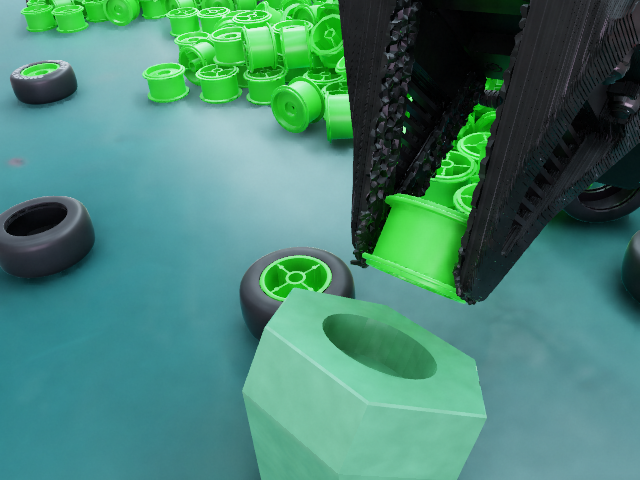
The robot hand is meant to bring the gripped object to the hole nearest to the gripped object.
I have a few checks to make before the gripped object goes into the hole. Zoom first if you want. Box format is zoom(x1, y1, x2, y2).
zoom(210, 160, 500, 450)
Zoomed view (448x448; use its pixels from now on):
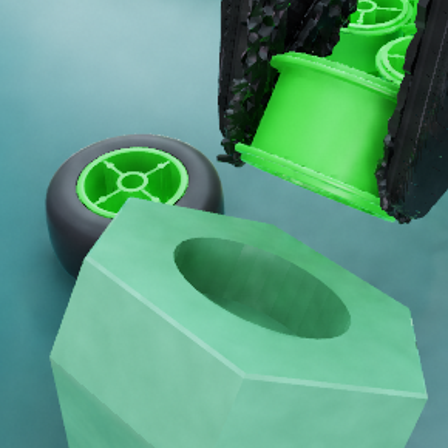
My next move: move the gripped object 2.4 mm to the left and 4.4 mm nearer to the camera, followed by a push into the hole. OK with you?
Not yet. Tilt the gripped object's rear end 17.2 degrees nearer to the camera, pivoting on its leading end. Then make that move, and slide it straight in.
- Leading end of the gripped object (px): (315, 190)
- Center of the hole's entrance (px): (262, 284)
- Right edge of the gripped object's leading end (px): (402, 226)
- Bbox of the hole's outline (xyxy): [173, 237, 351, 339]
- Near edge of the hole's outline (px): (246, 320)
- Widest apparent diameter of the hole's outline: 191 px
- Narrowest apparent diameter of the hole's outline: 72 px
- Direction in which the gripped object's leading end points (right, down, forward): [-0.38, 0.92, -0.04]
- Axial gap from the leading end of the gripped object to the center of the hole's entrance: 19.9 mm
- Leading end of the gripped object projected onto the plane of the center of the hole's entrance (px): (277, 281)
